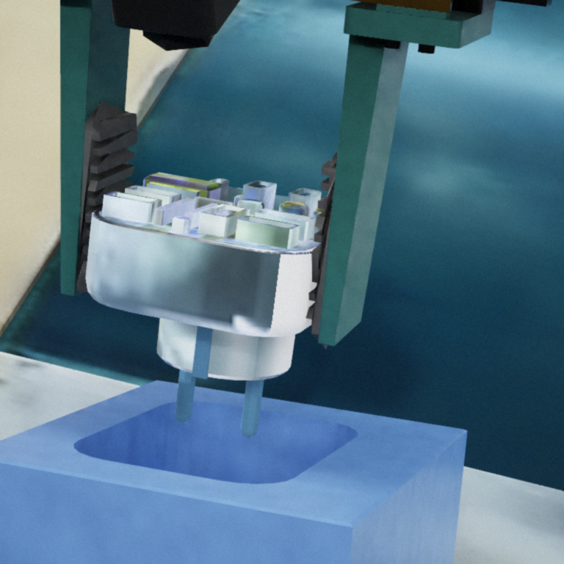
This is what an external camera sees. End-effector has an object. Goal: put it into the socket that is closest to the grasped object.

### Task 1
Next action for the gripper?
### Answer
Tilt the object's tail end 5 deg to the far side, pivoting on its leading end. Move the object 2.3 mm right and 6.2 mm to the near side. Then guide it straight in.

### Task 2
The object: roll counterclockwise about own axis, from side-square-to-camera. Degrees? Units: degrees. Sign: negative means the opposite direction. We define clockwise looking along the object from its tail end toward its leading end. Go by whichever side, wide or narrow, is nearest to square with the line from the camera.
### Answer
-18

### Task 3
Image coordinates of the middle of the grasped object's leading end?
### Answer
x=214, y=429

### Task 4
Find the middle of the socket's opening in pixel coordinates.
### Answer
x=222, y=438

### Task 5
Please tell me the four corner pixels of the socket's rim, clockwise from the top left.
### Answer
x=53, y=450, x=180, y=396, x=370, y=427, x=275, y=490

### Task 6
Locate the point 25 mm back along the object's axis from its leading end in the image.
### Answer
x=225, y=340

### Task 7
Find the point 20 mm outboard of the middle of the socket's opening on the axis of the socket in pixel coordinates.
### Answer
x=229, y=364

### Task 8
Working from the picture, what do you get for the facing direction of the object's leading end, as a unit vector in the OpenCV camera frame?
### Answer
[-0.12, 0.97, 0.21]
